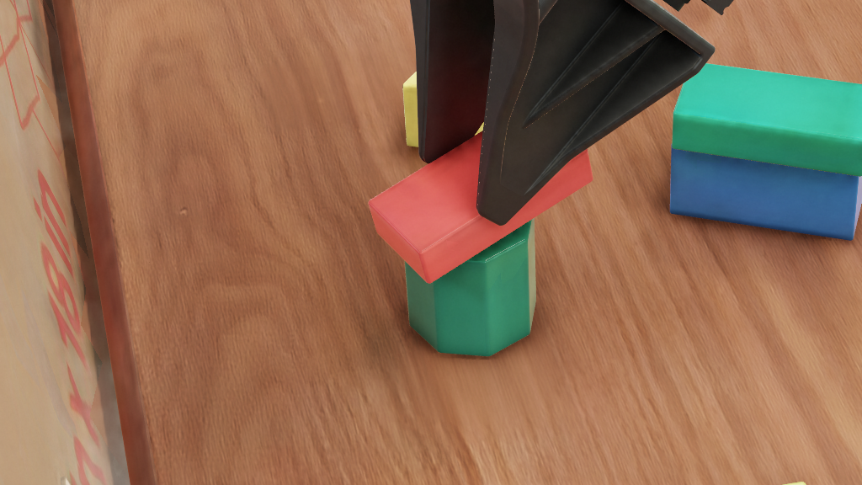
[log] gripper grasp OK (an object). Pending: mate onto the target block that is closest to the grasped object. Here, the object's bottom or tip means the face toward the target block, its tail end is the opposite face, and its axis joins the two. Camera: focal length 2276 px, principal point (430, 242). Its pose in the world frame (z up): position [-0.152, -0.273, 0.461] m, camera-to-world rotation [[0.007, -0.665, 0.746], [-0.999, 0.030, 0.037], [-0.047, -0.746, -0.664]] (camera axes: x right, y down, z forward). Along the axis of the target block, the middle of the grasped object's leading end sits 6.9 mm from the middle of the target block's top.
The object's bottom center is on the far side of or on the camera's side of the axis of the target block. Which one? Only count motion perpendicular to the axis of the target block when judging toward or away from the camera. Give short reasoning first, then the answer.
Bottom at (485, 207), target block at (468, 217)
Gap along the axis ≈ 6.9 mm
Pushed straight on, it lands at (485, 224)
Its miss has a component of 7.9 px towards the camera
Scale that way ≈ 2.2 px/mm
Offset = 7.9 / 2.2 = 3.6 mm
=> Camera's side
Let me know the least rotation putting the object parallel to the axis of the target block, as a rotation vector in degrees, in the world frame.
[7, 5, 0]
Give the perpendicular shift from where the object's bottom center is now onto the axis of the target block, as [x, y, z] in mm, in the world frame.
[3.5, 5.1, 0.0]
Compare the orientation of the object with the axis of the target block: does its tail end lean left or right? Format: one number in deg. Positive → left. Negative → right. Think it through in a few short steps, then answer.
Bottom at (485, 207)
10 mm back along its center line: (479, 184)
If it were straight, that would be at (484, 181)
The difference has a component of 4.4 px left
At about 3.41 px/mm, that's 4.4 / 3.41 = 1.3 mm
Its tail end leans asin(1.3 / 10) = 7° that way, so its bottom points right
=> 7
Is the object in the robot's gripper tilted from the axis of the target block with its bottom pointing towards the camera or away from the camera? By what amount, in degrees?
Away, 5 degrees
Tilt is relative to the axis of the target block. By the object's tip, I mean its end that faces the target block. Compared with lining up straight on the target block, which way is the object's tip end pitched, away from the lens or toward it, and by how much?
Away from the lens, 5°
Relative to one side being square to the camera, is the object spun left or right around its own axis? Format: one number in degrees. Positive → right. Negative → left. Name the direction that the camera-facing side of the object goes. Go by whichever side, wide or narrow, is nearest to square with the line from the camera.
26
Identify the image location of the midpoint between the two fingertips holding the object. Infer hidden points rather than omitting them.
(461, 192)
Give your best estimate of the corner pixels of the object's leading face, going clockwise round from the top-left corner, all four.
(375, 233), (538, 132), (595, 181), (429, 286)
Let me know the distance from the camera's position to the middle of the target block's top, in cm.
68.3 cm
